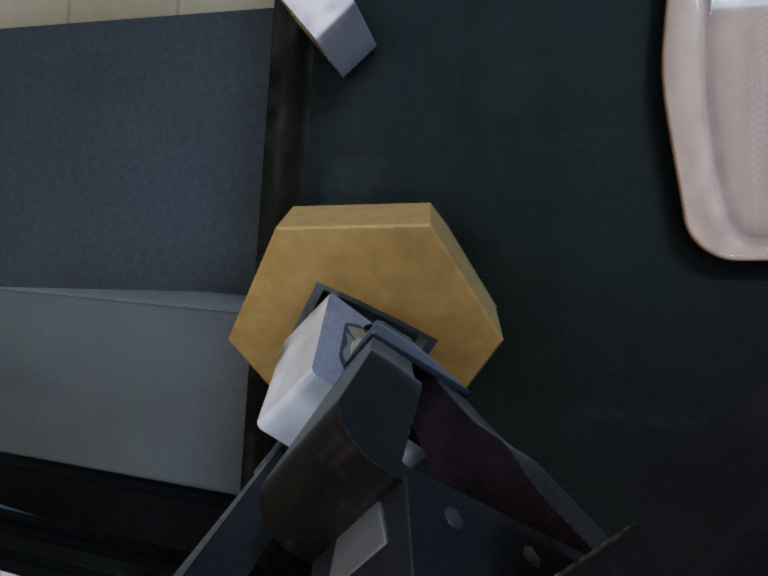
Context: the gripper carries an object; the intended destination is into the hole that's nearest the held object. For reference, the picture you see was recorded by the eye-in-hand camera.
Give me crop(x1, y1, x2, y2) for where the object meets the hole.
crop(240, 210, 470, 440)
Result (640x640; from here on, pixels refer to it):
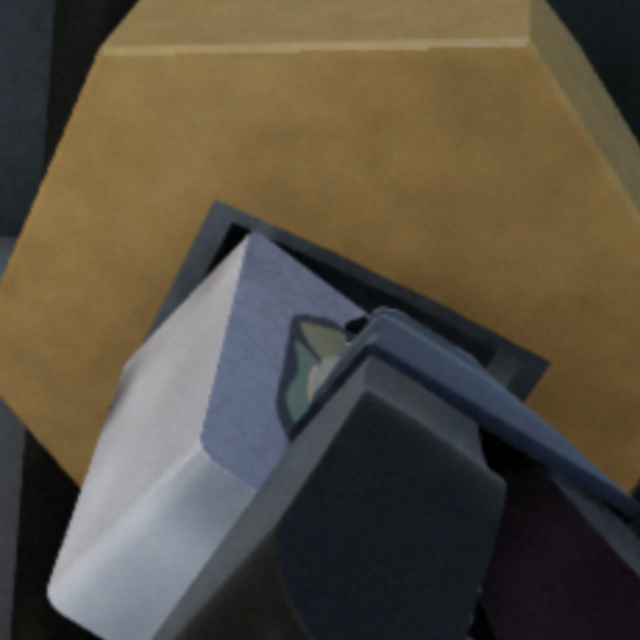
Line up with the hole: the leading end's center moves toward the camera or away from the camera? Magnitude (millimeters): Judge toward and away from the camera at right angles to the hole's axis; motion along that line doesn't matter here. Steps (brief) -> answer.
Leading end at [323, 390], hole at [338, 363]
Gap along the axis ≈ 16.9 mm
Pushed straight in, it lands at [343, 310]
Its miss has a component of 52.8 px toward the camera
Scale that way ≈ 7.05 px/mm
Offset = 52.8 / 7.05 = 7.5 mm
So: Away, 7.5 mm
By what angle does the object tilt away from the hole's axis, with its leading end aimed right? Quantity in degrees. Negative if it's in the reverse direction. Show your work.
Leading end at [323, 390]
10 mm back along its center line: [317, 447]
If it were straight, that would be at [310, 445]
The difference has a component of 7.2 px right
At about 9.89 px/mm, that's 7.2 / 9.89 = 0.7 mm
Its back end leans asin(0.7 / 10) = 4° that way, so its leading end points left
So: -4
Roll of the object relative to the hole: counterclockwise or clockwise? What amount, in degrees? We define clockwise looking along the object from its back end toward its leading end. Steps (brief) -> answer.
Across its leading end, its midline runs from [188, 292] to [449, 481]
Matched to the hole, that would run from [165, 323] to [474, 453]
So it's rolled about 15° clockwise
So: Clockwise, 15°
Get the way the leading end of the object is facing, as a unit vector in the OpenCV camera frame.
[0.02, -0.47, 0.88]
